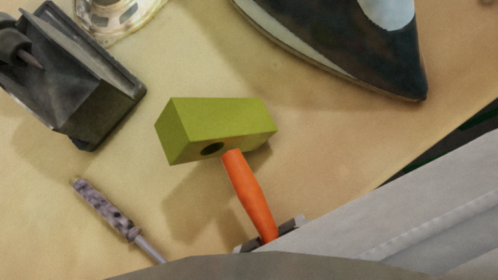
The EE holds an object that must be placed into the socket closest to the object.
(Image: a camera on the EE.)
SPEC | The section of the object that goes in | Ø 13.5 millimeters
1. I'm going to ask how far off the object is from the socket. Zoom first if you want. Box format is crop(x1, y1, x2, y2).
crop(180, 70, 320, 210)
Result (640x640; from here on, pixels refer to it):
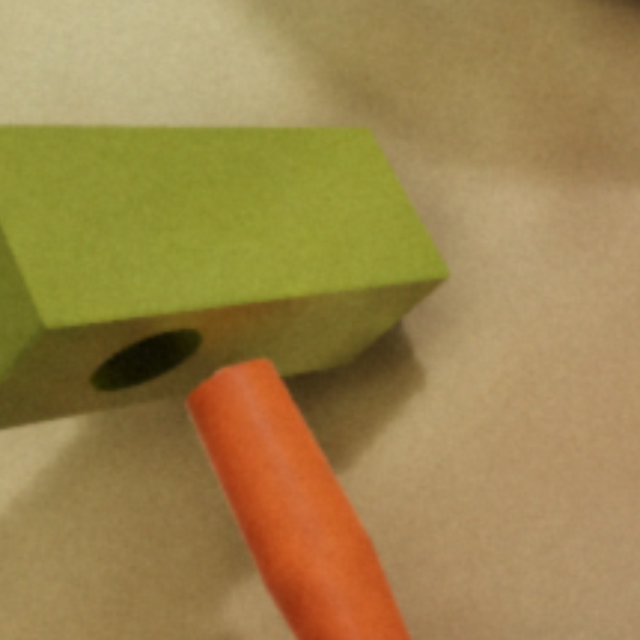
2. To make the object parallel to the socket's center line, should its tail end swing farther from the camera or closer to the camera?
Closer
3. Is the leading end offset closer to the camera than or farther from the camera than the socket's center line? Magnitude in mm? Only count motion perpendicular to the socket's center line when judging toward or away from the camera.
1.3 mm farther
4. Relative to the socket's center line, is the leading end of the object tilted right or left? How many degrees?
1° left
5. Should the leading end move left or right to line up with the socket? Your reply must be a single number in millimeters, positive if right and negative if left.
-7.9
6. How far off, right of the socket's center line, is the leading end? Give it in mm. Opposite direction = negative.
+7.9
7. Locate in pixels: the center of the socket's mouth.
(146, 360)
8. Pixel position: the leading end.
(220, 368)
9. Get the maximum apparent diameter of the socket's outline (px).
123
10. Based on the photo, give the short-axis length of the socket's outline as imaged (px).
40
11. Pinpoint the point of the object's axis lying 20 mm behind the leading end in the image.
(292, 511)
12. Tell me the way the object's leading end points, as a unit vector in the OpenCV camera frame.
[-0.45, -0.86, 0.25]
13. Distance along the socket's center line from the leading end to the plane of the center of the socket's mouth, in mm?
4.6 mm
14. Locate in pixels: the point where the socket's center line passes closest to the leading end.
(161, 392)
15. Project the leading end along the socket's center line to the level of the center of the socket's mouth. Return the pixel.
(205, 337)
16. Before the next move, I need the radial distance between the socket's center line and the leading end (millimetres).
8.0
